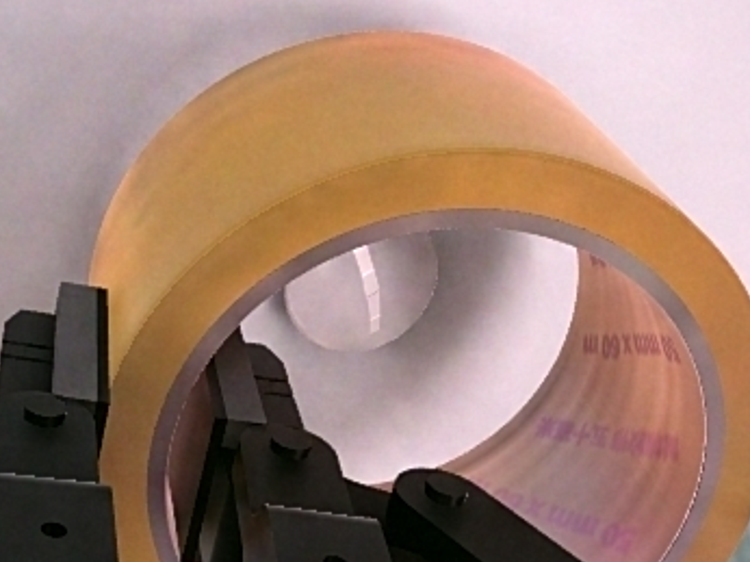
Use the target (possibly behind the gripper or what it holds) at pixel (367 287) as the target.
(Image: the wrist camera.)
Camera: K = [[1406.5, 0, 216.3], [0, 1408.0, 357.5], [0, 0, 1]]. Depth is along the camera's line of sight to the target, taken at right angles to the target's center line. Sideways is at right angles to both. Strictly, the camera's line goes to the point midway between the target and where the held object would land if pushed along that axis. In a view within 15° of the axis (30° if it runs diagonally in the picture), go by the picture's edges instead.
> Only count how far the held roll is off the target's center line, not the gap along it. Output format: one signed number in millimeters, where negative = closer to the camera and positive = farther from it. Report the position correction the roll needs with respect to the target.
5
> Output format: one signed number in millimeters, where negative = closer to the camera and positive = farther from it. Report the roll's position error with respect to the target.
-5
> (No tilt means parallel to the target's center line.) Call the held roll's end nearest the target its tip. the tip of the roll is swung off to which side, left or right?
right
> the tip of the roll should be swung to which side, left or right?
left
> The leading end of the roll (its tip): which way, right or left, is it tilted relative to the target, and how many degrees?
Right, 7°
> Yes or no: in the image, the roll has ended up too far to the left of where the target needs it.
Yes
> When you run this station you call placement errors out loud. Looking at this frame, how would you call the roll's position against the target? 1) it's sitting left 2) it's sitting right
1
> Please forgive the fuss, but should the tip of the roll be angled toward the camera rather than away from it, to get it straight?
Yes
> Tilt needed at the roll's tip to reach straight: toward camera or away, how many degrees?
Toward, 6°
